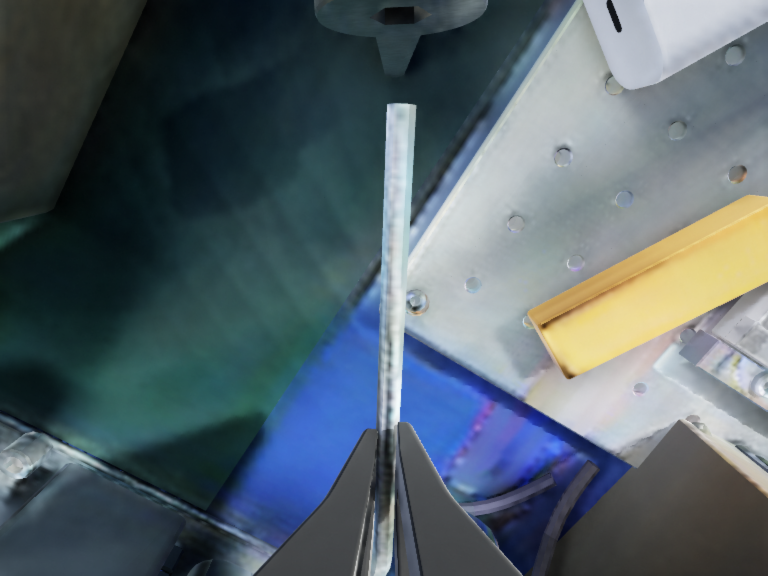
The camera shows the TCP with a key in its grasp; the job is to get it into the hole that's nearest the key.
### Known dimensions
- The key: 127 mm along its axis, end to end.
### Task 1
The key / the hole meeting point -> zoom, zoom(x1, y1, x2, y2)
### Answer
zoom(240, 0, 590, 350)
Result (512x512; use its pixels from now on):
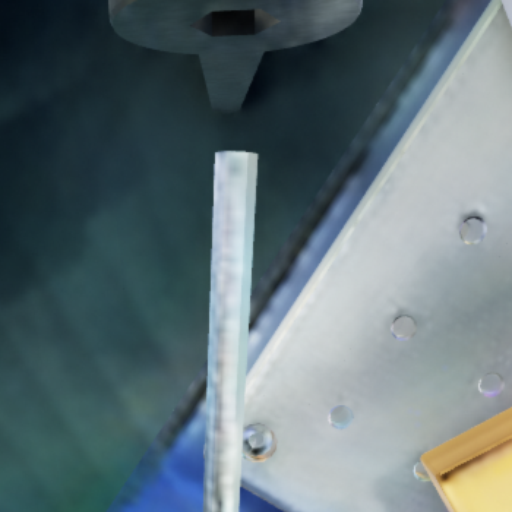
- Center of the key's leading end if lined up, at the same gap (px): [238, 152]
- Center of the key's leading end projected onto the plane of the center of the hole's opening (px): [233, 24]
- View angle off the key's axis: 86°
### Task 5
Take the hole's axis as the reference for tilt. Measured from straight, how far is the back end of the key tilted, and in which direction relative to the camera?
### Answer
2°, away from the camera
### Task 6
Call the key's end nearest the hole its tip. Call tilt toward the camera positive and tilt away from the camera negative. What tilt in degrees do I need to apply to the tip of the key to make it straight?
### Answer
-2°
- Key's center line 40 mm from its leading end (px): [223, 439]
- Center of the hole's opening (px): [234, 23]
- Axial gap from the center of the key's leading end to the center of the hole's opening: 14.9 mm
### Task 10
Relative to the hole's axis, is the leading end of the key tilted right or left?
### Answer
Right
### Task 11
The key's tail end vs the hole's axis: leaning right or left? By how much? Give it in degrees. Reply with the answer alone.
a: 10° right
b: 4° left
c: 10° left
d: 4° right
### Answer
b
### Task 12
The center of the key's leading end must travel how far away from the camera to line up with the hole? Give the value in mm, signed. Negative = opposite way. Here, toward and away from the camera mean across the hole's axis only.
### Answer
-0.4
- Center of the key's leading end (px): [236, 152]
